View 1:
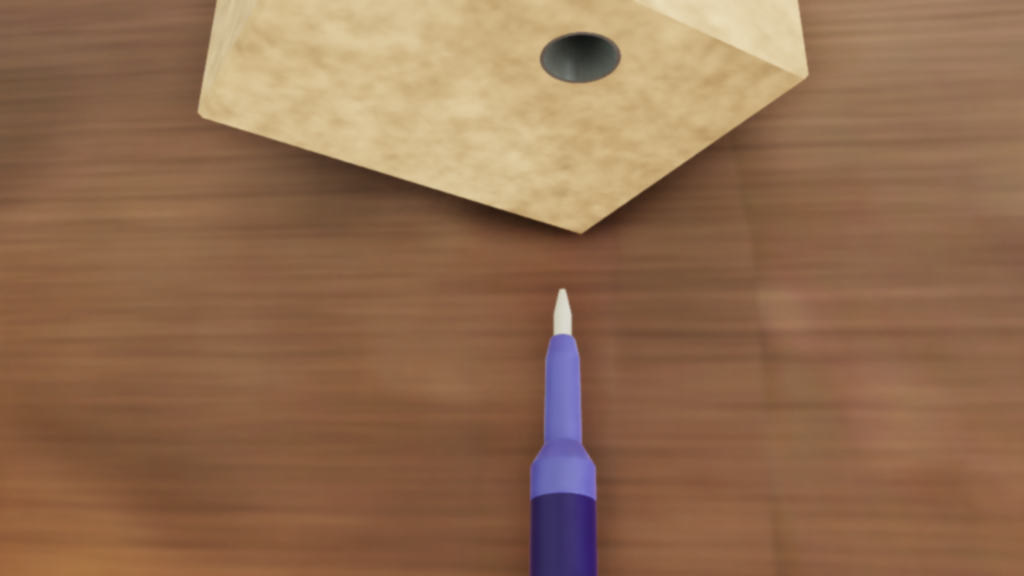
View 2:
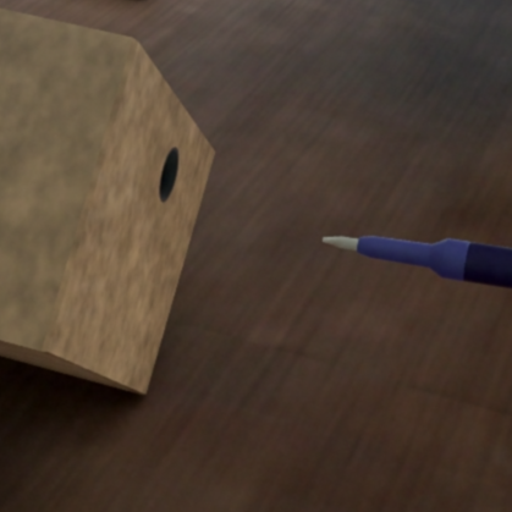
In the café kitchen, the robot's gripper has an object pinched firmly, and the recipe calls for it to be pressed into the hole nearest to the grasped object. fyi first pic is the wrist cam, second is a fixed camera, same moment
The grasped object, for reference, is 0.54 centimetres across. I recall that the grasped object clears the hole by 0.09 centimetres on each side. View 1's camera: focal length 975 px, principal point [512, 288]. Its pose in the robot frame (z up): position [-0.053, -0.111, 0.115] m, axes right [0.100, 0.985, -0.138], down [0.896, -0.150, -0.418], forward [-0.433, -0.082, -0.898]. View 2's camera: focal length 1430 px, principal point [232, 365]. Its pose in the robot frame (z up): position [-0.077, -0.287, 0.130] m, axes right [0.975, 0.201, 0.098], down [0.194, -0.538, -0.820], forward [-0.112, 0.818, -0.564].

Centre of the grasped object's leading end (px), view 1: [562, 290]
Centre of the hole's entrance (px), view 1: [580, 58]
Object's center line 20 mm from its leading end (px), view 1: [563, 503]
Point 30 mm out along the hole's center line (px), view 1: [587, 341]
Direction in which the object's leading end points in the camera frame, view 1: [0.02, -0.86, 0.51]
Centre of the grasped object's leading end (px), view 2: [323, 239]
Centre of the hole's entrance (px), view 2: [169, 174]
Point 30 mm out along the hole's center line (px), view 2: [374, 224]
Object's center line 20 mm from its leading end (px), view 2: [467, 261]
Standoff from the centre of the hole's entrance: 23.7 mm
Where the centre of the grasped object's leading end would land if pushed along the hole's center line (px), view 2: [161, 200]
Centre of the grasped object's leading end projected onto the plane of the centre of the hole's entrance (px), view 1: [559, 78]

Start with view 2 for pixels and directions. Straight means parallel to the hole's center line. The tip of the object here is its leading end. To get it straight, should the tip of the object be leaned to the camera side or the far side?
Lean it 2.8° to the camera side.

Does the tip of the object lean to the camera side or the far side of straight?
It leans to the far side, by 2.8°.

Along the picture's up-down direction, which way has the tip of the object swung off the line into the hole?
Downward

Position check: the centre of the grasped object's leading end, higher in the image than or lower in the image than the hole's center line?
Lower

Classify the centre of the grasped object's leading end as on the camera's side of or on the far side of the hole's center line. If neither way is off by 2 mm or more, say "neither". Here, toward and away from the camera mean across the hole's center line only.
neither

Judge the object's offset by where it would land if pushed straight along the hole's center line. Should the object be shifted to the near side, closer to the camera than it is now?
No

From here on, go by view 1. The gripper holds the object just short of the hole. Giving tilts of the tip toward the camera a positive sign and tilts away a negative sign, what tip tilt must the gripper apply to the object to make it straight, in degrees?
+5.6°

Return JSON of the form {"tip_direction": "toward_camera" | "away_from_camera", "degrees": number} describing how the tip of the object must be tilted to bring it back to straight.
{"tip_direction": "toward_camera", "degrees": 5.6}
